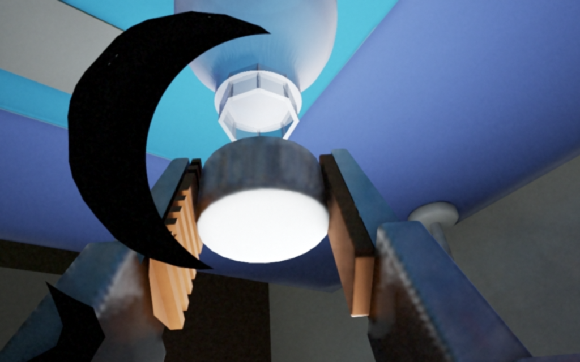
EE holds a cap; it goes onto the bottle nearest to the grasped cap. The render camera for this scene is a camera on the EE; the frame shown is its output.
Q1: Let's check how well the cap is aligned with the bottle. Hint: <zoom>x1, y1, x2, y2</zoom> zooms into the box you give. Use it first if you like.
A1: <zoom>100, 20, 430, 350</zoom>
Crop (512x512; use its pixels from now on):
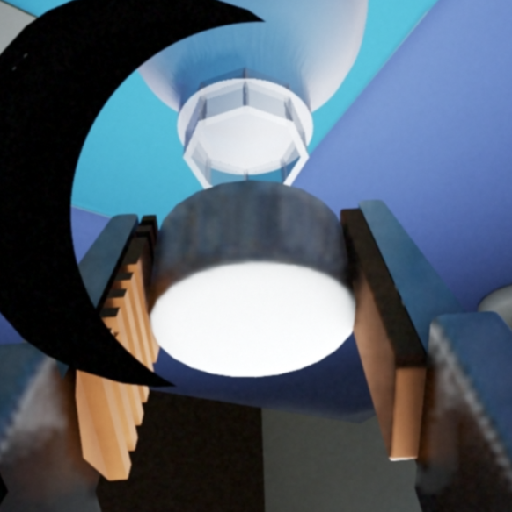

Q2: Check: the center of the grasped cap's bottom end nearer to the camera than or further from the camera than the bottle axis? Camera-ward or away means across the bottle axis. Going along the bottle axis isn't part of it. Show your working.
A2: Leading end at (251, 245), bottle at (246, 157)
Gap along the axis ≈ 26.3 mm
Pushed straight on, it lands at (248, 137)
Its miss has a component of 20.4 px nearer to the camera
Scale that way ≈ 3.89 px/mm
Offset = 20.4 / 3.89 = 5.2 mm
Answer: Nearer

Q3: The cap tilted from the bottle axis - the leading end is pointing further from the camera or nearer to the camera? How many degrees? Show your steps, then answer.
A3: If it were straight, the cap would be seen about 52° from end-on
It's seen about 48° from end-on
Its back end leans 52 - 48 = 4° nearer to the camera, so its leading end points further from the camera
Answer: 4° further
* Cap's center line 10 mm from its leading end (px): (253, 295)
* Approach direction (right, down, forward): [-0.07, -0.79, 0.61]
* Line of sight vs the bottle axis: 43°
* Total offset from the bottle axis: 5.3 mm
